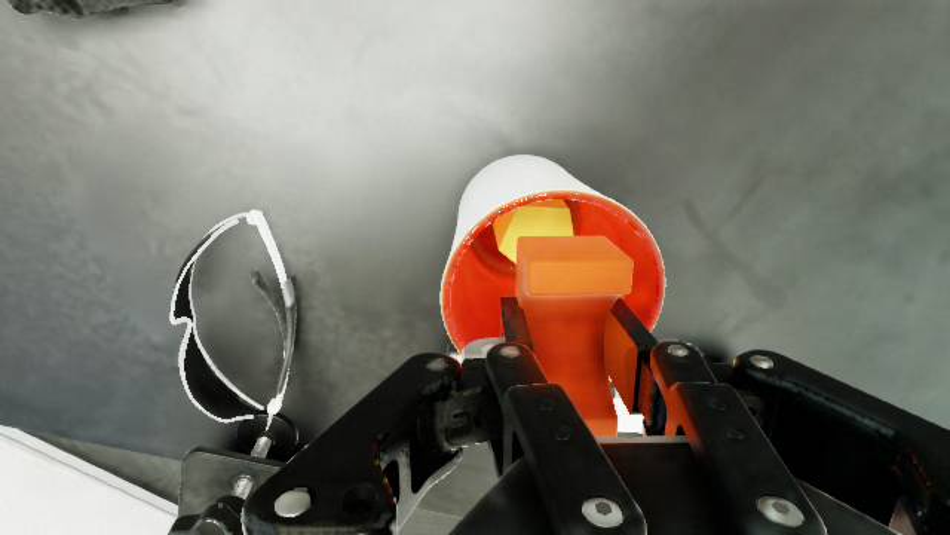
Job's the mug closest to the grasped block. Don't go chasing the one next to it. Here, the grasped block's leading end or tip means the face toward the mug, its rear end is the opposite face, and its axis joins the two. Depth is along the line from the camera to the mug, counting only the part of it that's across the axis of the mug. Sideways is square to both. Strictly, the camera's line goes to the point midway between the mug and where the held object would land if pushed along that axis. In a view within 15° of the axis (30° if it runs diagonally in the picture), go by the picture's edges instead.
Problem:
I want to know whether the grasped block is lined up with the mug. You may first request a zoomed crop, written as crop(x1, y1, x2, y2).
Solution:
crop(330, 60, 740, 470)
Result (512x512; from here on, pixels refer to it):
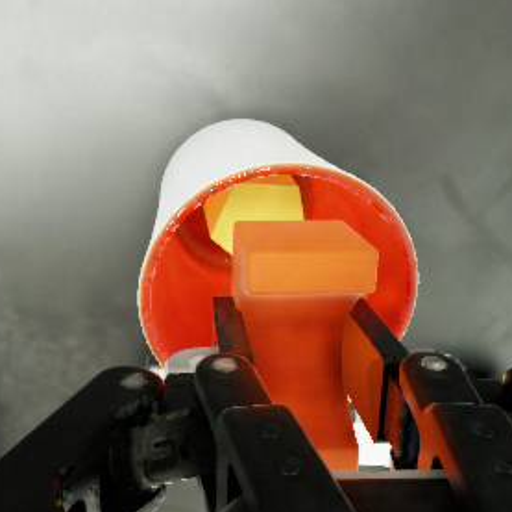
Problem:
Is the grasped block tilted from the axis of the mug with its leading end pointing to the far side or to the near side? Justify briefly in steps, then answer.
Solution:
If it were straight, the grasped block would be seen about 31° from end-on
It's seen about 25° from end-on
Its rear end leans 31 - 25 = 6° to the near side, so its leading end points to the far side
Answer: far side
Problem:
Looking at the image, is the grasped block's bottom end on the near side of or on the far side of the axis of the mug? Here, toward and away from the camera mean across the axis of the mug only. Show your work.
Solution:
Leading end at (283, 325), mug at (279, 301)
Gap along the axis ≈ 24.9 mm
Pushed straight in, it lands at (268, 286)
Its miss has a component of 17.7 px to the near side
Scale that way ≈ 2.78 px/mm
Offset = 17.7 / 2.78 = 6.4 mm
Answer: near side
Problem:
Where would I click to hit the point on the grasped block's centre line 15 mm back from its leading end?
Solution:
(293, 348)
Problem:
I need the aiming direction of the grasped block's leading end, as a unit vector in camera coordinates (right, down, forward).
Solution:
[-0.03, -0.29, 0.96]
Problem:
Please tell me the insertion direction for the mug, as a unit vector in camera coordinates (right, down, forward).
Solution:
[-0.04, -0.40, 0.92]
